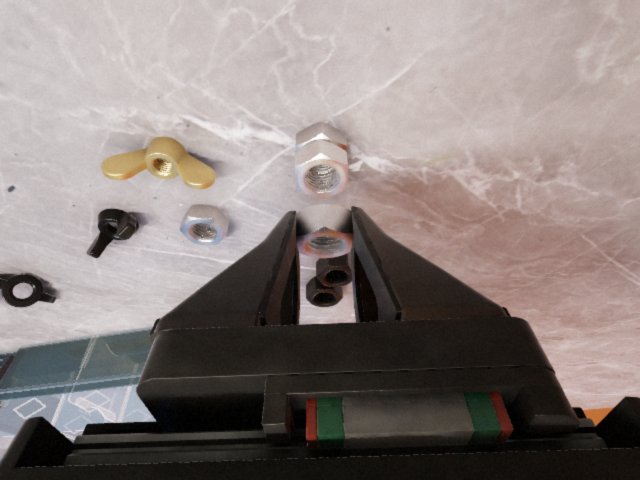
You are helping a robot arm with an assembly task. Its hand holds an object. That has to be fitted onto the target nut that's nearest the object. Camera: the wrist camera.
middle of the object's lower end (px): (324, 219)
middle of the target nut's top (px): (321, 179)
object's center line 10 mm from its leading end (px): (325, 242)
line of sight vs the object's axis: 60°
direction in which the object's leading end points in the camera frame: [-0.03, -0.89, 0.45]
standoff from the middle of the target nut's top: 0.0271 m
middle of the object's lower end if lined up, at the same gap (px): (322, 223)
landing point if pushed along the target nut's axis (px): (322, 174)
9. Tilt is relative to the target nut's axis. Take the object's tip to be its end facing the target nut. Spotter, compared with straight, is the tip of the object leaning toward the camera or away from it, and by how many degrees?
Toward the camera, 14°
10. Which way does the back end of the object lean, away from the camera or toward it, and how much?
Away from the camera, 14 degrees.
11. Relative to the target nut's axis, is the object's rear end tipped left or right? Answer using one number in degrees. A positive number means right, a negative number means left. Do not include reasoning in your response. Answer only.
0
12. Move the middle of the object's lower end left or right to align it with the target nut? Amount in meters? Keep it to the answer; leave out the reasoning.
left, 0.0006 m
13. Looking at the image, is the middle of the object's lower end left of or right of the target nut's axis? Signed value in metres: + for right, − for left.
0.0006
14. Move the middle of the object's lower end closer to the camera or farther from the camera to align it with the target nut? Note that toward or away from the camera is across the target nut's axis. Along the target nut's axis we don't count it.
farther
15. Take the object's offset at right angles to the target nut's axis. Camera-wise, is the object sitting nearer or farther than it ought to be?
nearer
